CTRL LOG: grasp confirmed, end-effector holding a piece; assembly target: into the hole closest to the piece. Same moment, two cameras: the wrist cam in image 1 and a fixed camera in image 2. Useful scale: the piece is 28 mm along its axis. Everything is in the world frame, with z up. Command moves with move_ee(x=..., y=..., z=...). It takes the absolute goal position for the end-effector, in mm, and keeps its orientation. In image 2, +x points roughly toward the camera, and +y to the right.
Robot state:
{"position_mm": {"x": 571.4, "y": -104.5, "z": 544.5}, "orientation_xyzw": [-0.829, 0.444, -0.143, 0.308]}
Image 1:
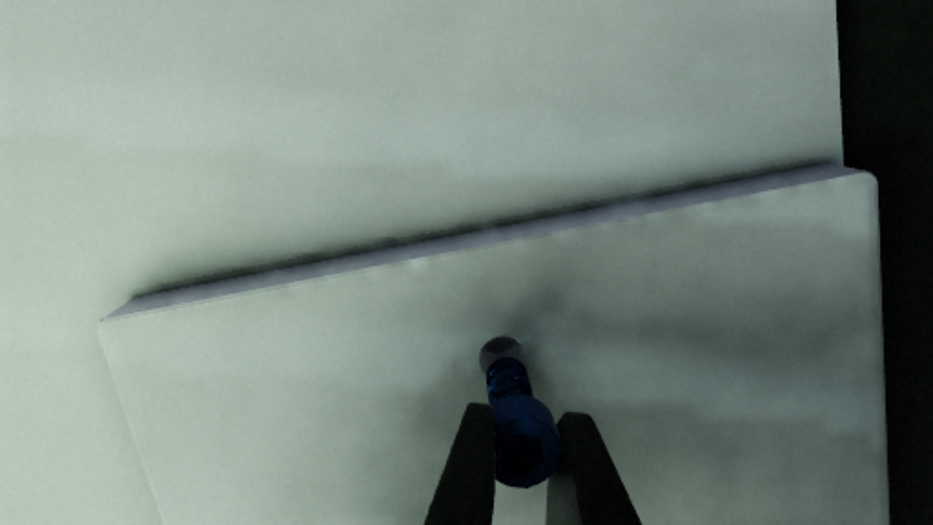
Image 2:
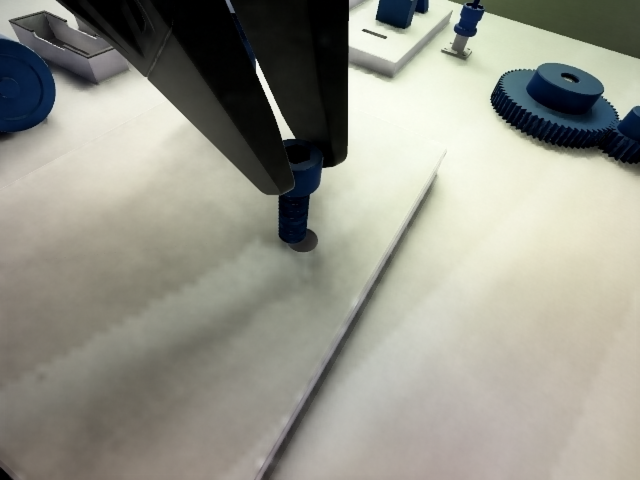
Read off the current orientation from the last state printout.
[-0.829, 0.444, -0.143, 0.308]

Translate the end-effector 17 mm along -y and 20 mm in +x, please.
move_ee(x=591.4, y=-121.5, z=544.5)
